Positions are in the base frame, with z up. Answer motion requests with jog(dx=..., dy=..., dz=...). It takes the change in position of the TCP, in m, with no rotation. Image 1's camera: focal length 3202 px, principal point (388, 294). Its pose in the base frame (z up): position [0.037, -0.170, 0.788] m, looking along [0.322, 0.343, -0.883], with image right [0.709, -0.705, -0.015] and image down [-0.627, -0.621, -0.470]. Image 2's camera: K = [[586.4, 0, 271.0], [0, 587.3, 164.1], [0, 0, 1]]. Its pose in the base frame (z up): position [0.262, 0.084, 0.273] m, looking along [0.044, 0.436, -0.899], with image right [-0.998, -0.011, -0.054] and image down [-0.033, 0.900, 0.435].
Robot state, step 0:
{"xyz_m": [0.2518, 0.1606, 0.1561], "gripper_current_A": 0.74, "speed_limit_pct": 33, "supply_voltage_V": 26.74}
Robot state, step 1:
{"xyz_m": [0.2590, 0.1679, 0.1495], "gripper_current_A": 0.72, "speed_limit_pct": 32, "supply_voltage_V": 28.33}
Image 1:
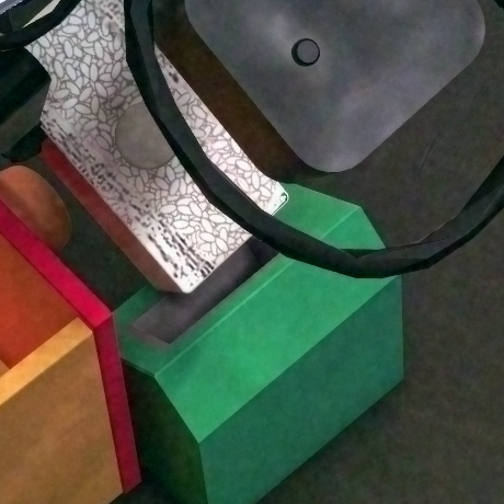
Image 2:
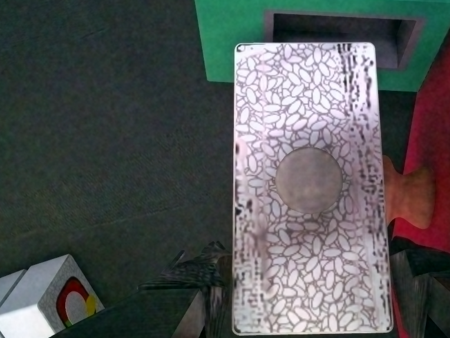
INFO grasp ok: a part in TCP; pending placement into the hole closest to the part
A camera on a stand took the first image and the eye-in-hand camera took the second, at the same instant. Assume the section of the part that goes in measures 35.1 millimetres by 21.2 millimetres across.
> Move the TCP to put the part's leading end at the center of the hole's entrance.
jog(dx=-0.0099, dy=-0.0035, dz=-0.0031)
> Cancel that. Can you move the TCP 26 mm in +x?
jog(dx=0.0260, dy=0.0000, dz=0.0000)
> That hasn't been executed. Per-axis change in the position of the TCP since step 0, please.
[0.0072, 0.0073, -0.0066]
